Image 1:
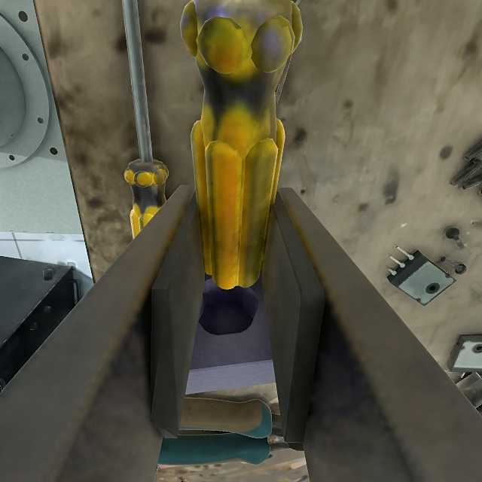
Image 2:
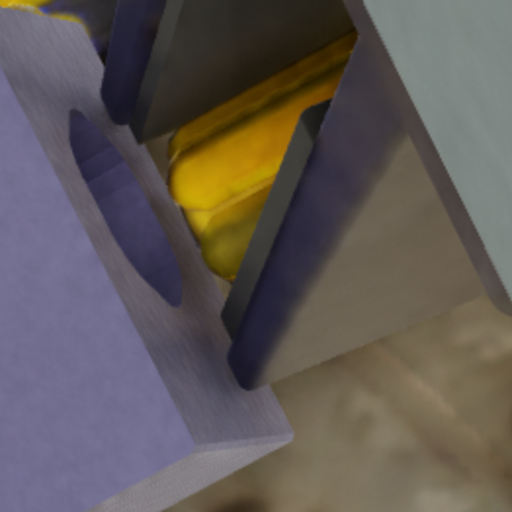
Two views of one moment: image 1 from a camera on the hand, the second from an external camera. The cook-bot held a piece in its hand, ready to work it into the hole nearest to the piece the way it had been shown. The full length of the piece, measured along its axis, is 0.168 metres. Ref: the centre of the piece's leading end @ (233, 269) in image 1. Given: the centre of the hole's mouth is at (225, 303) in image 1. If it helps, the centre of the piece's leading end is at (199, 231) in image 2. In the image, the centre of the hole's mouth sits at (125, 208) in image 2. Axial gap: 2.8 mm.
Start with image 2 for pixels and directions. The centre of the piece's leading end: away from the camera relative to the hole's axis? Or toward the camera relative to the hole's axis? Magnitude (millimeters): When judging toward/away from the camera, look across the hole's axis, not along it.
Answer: away, 9.5 mm
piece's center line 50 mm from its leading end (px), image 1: (238, 119)
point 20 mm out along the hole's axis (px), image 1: (224, 263)
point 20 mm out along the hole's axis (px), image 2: (324, 97)
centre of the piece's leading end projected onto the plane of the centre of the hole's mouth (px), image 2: (173, 246)
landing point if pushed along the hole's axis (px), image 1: (233, 274)
